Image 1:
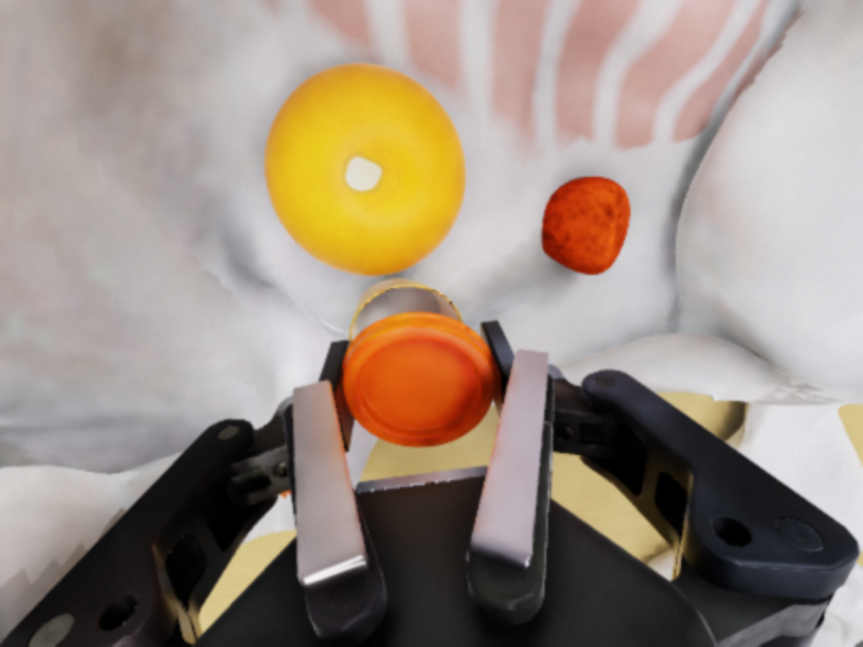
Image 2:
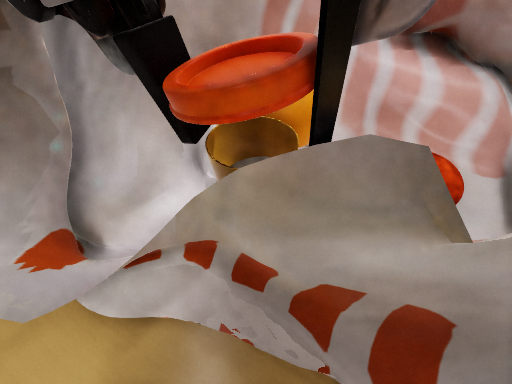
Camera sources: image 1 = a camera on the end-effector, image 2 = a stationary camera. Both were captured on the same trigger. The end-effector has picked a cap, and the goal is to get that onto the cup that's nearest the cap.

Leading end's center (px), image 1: [419, 378]
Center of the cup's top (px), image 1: [408, 338]
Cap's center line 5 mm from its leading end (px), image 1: [419, 386]
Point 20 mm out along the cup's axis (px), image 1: [416, 360]
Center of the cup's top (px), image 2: [251, 137]
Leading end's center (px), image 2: [242, 84]
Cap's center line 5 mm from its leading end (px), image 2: [238, 67]
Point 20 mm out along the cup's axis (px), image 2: [249, 92]
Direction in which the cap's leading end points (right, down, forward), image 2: [0.21, 0.60, 0.77]
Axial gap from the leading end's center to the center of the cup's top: 24.2 mm
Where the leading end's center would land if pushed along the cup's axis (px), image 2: [247, 143]
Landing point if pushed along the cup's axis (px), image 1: [409, 349]
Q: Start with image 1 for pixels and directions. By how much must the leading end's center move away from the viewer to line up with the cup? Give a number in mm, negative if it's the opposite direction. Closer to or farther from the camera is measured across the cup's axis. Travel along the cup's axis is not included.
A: -4.6
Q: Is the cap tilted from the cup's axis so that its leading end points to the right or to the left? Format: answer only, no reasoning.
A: Right
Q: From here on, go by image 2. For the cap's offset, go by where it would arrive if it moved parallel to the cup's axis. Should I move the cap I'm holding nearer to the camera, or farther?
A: I should move it farther.
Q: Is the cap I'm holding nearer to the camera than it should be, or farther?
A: It's nearer than it should be.
